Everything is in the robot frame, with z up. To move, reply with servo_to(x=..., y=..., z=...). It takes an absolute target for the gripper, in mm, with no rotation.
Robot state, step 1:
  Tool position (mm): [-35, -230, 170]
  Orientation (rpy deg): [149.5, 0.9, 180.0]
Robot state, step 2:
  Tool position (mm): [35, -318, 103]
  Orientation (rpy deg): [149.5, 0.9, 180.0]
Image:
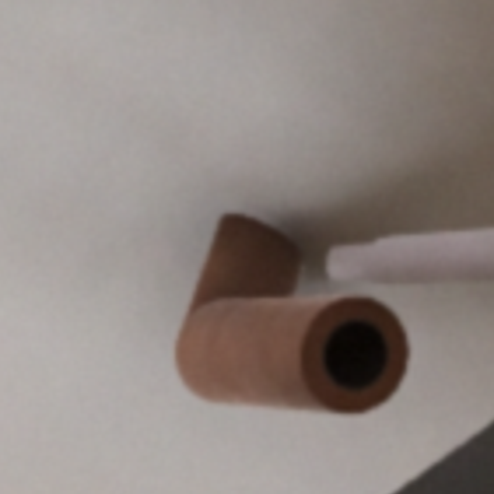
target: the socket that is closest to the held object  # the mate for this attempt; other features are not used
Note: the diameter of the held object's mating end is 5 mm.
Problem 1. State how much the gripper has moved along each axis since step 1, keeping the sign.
[70, -88, -67]
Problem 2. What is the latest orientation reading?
[149.5, 0.9, 180.0]
